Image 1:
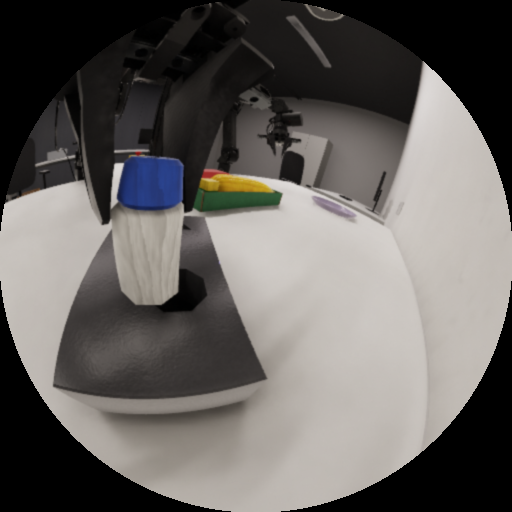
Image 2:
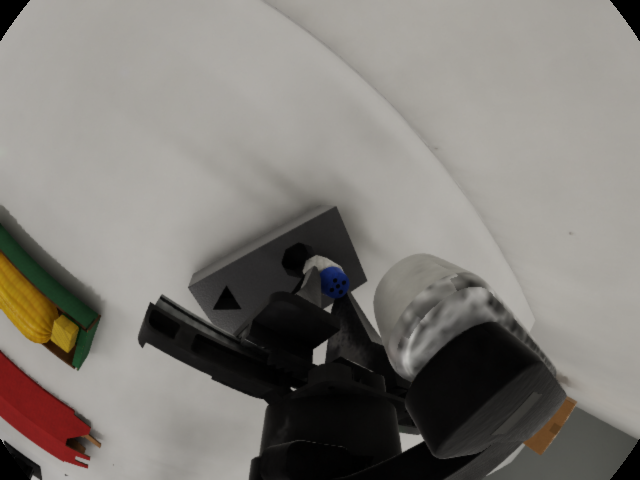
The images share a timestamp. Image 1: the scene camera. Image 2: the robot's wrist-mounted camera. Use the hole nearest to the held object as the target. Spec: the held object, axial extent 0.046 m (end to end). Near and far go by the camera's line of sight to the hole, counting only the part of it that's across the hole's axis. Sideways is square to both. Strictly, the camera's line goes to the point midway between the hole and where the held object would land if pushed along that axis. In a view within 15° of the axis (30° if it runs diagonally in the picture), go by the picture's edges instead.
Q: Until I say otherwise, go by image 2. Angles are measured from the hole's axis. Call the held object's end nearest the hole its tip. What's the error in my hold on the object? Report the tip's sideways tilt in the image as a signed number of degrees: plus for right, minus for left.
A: 3°
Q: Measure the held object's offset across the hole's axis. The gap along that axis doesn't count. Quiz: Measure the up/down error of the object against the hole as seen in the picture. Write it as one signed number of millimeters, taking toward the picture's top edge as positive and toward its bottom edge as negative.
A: -5.9 mm
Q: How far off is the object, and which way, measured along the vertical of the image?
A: 5.9 mm toward the bottom
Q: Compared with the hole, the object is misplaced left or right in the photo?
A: Right
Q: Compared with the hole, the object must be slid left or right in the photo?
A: Left
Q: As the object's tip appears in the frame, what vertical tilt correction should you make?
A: Tip tilted up
